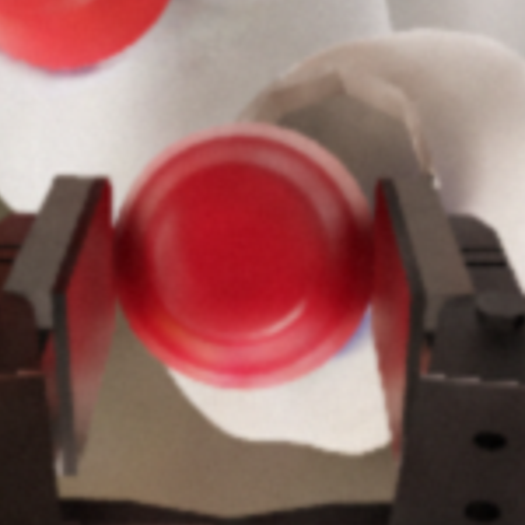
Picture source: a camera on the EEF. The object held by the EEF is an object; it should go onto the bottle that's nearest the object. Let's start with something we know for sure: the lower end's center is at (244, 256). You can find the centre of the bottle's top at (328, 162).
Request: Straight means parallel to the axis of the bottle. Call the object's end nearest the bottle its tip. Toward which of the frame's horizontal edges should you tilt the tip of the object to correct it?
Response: Toward the bottom edge
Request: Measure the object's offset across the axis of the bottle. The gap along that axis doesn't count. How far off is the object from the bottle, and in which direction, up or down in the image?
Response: 13.1 mm down
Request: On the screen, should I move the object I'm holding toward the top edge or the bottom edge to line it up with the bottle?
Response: top
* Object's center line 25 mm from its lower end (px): (236, 254)
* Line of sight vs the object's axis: 2°
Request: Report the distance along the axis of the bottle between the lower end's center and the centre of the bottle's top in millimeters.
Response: Hard to tell from nearly end-on: roughly 0 to 15 mm. A side view would settle it.
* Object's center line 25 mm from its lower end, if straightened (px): (204, 221)
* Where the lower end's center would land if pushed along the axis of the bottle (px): (249, 260)
